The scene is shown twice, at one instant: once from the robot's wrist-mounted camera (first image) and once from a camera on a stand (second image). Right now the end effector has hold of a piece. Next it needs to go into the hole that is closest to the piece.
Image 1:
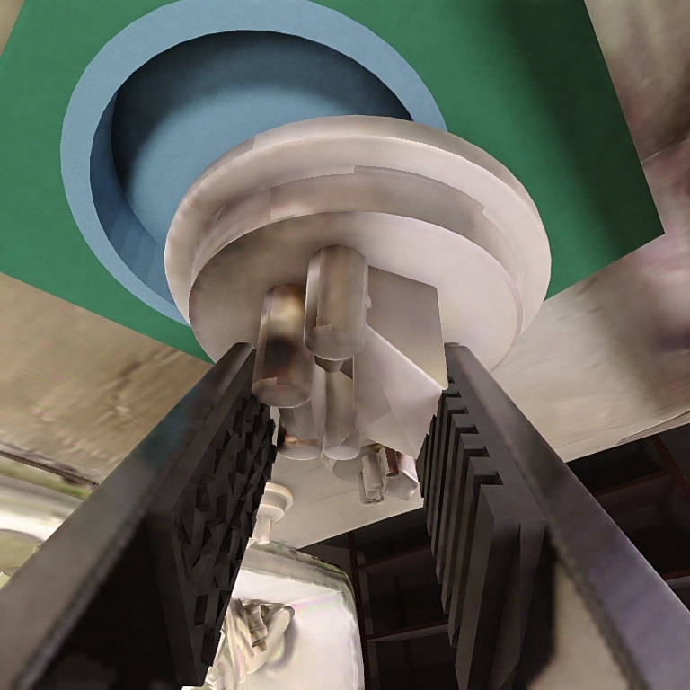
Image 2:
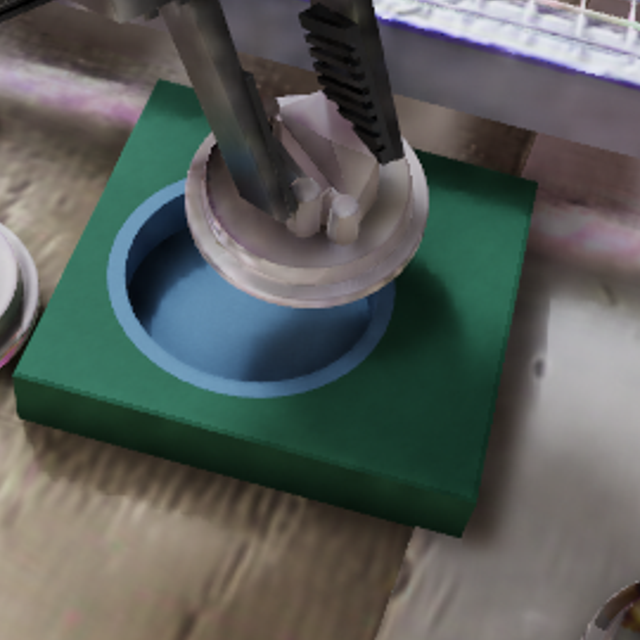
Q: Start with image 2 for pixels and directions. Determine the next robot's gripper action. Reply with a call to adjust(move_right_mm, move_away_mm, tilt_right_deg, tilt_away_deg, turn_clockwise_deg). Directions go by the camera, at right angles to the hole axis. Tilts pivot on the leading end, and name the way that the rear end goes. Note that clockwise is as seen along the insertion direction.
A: adjust(-11.8, -10.3, 3, 9, 0)
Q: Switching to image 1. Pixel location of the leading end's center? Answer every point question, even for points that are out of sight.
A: [355, 290]
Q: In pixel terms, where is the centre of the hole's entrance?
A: [273, 226]
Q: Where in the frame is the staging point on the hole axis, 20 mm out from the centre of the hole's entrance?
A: [273, 286]
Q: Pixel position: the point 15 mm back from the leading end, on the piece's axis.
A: [352, 356]
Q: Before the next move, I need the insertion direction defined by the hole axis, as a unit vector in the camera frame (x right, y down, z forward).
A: [-0.11, -0.77, 0.63]
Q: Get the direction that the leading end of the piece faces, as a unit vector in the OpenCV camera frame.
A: [0.04, -0.83, 0.56]
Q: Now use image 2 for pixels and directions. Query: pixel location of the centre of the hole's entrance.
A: [253, 275]
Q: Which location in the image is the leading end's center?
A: [307, 202]
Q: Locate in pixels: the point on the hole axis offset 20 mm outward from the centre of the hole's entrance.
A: [259, 231]
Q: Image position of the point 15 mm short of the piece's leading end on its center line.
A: [309, 172]
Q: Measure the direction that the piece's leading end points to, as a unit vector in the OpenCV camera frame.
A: [-0.09, 0.48, 0.87]
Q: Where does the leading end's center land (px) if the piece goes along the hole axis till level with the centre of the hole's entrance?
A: [298, 254]
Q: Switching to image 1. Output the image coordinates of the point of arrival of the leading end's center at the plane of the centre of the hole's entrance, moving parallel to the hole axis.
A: [342, 219]
